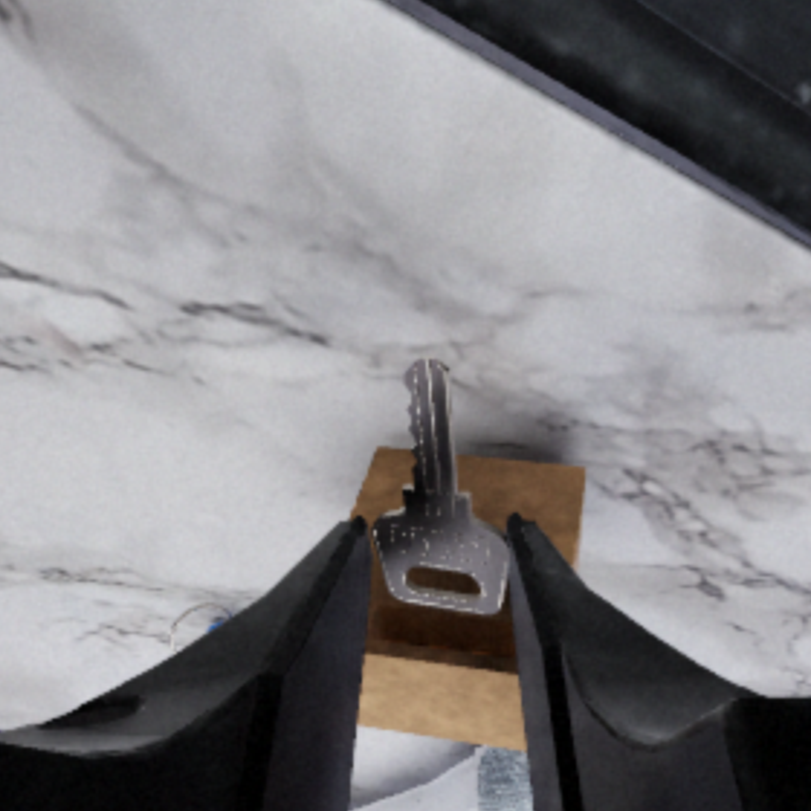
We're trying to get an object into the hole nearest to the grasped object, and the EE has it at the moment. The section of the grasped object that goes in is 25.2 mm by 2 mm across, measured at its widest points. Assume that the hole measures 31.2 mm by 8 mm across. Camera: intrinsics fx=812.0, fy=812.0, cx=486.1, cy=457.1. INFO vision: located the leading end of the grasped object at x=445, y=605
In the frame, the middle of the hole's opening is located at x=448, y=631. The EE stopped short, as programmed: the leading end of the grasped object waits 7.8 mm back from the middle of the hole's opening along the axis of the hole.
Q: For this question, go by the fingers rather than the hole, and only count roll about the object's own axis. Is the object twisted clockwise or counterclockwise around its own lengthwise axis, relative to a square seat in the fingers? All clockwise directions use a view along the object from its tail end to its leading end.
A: Clockwise
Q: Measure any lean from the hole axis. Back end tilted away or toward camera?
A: away
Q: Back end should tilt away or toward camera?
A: toward
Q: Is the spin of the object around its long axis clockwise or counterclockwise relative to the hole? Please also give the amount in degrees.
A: 4.8° clockwise
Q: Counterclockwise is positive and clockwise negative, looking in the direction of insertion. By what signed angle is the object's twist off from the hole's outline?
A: -4.8°
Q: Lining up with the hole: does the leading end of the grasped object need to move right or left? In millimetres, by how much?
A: 0.1 mm left
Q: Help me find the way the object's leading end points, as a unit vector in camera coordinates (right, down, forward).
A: [0.04, 0.85, 0.53]
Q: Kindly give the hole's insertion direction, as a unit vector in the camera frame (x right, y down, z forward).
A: [0.03, 0.72, 0.70]
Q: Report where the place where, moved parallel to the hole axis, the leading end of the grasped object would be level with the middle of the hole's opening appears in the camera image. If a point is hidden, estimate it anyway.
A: x=448, y=629
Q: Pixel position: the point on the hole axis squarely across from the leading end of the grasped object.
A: x=445, y=608
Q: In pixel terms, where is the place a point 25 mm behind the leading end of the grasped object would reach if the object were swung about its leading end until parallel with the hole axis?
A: x=436, y=518
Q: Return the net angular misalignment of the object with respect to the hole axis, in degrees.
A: 12.4
